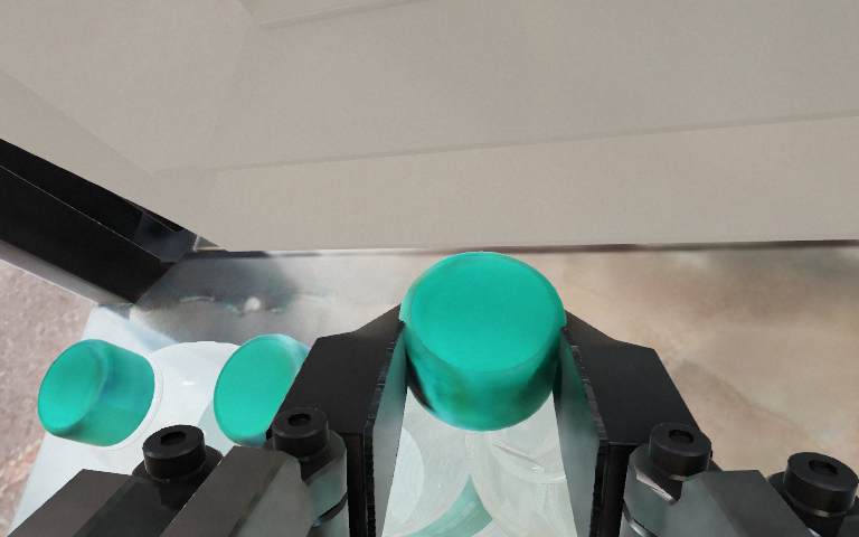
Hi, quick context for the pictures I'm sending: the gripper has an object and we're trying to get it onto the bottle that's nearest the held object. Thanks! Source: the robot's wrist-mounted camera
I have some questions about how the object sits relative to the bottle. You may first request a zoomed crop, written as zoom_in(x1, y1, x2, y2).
zoom_in(330, 217, 650, 537)
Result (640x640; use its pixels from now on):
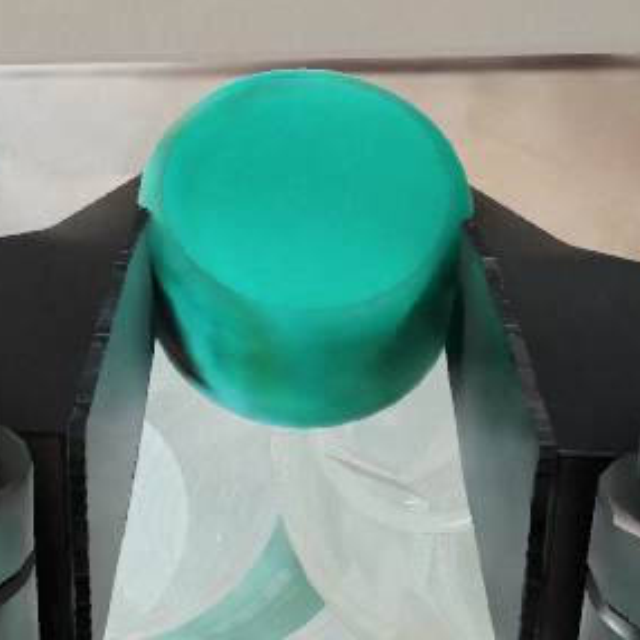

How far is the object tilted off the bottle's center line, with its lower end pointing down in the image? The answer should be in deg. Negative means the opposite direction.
+14

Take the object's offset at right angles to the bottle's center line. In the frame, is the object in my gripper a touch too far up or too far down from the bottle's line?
up

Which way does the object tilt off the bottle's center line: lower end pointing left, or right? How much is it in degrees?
Left, 19 degrees
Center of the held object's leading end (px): [299, 288]
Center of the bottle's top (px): [398, 365]
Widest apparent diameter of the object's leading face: 307 px
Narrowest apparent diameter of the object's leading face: 262 px
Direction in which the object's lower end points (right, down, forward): [0.03, 0.64, 0.77]
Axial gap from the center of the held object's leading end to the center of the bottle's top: 20 mm
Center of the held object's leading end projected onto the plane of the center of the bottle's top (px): [351, 339]
